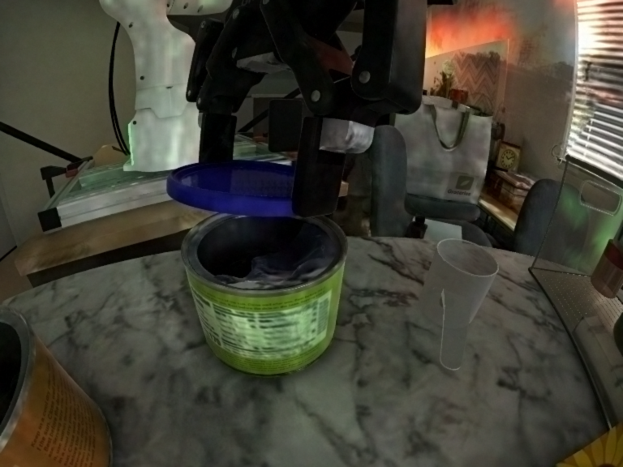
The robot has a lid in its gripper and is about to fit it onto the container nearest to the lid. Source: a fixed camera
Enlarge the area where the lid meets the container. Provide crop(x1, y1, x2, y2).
crop(120, 80, 400, 360)
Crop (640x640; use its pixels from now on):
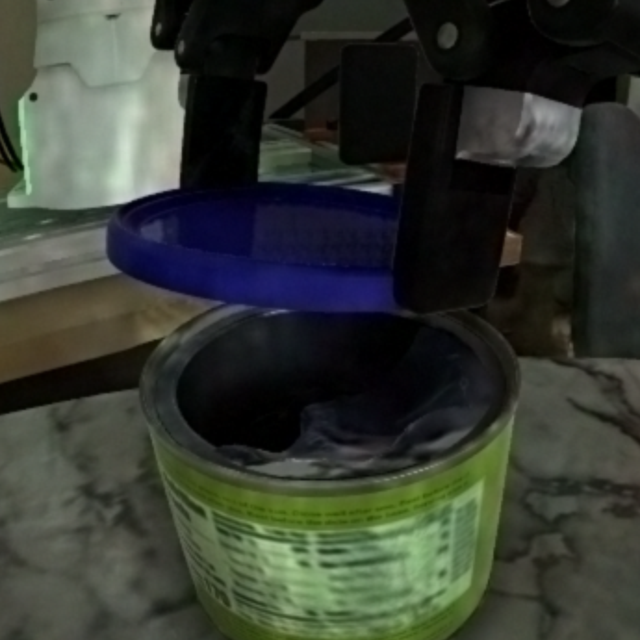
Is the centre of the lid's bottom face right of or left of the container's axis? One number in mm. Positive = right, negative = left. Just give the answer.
-4.9
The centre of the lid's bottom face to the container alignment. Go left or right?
right
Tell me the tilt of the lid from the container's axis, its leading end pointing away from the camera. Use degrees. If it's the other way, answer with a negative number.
-5
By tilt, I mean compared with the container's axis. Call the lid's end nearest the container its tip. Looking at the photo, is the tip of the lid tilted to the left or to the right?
To the left.
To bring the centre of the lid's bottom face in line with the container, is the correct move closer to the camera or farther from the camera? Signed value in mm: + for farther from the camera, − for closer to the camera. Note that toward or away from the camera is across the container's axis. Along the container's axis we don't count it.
-14.8
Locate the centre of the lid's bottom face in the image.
[302, 247]
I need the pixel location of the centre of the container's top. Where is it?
[328, 357]
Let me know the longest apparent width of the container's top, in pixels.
382 px
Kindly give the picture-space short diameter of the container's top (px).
201 px
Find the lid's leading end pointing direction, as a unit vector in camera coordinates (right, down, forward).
[-0.14, 0.91, 0.39]
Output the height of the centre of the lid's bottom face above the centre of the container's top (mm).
20.3 mm
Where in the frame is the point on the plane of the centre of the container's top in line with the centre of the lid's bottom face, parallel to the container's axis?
[306, 327]
